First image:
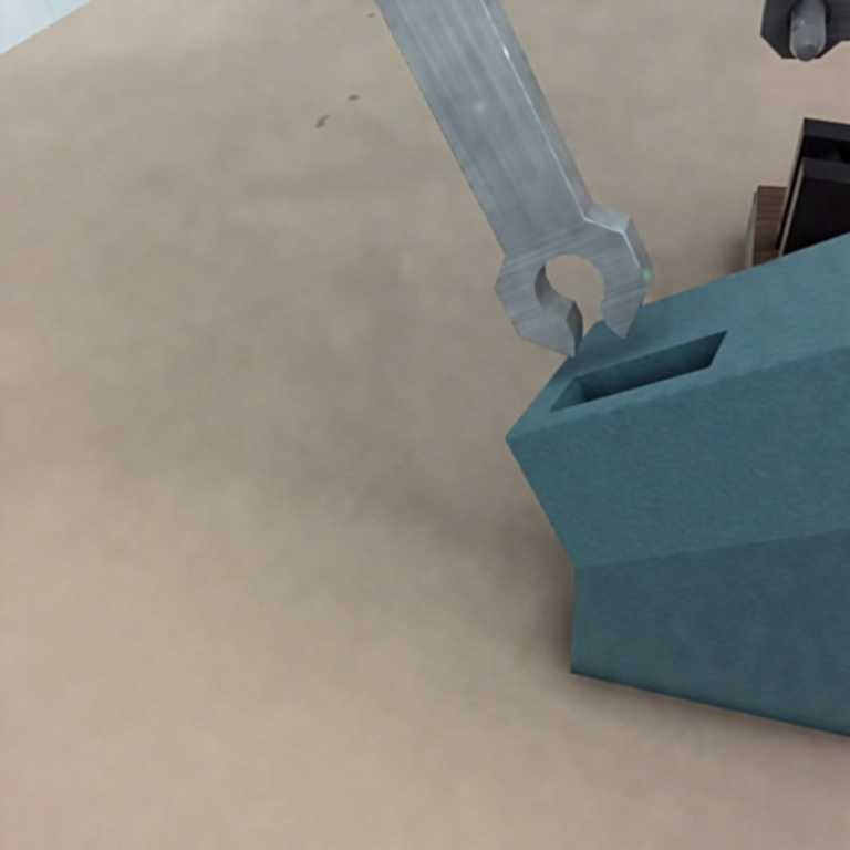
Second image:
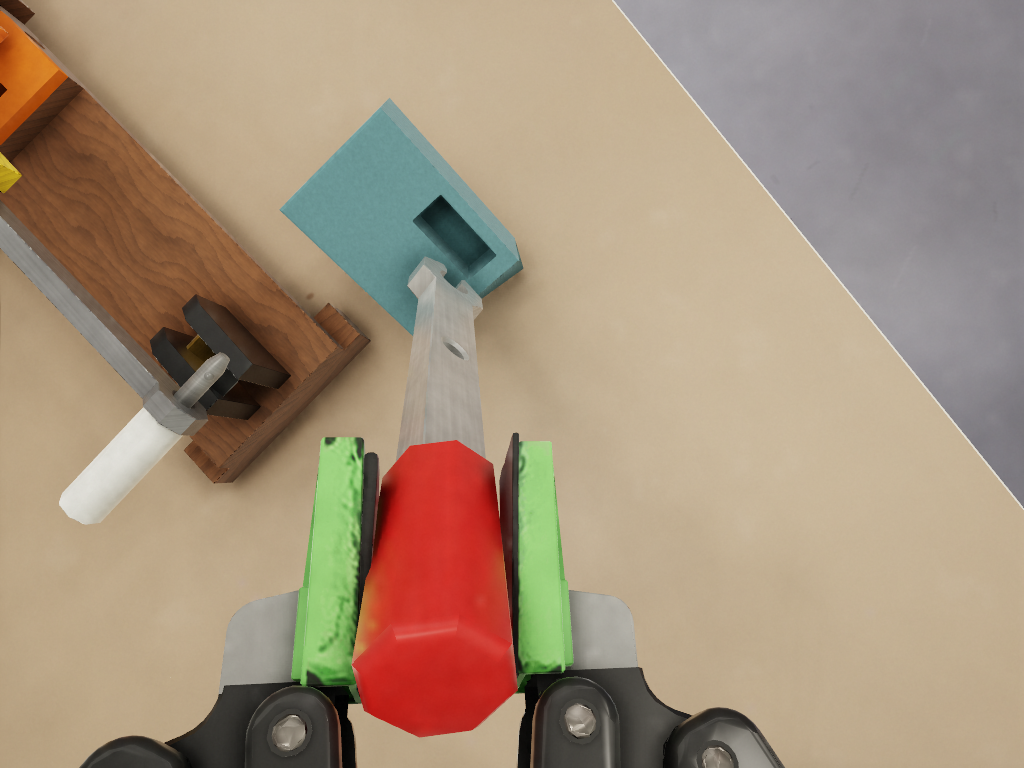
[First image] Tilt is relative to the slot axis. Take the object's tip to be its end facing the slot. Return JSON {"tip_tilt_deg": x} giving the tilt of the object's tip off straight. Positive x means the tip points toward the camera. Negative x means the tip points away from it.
{"tip_tilt_deg": -4}
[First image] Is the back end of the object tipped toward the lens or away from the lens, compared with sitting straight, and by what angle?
Toward the lens, 4°
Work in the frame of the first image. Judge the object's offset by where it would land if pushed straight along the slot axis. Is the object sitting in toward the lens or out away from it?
out
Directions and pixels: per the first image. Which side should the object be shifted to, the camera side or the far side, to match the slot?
The camera side, 15.9 mm.
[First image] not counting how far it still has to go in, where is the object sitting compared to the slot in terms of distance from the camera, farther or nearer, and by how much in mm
farther, 15.9 mm
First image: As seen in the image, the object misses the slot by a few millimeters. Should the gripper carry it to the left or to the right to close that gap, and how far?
To the right, 2.4 mm
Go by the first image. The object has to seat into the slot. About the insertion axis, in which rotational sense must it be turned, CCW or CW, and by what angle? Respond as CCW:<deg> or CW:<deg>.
CW:9
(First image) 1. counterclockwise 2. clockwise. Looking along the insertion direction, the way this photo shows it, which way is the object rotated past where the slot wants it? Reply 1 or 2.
1
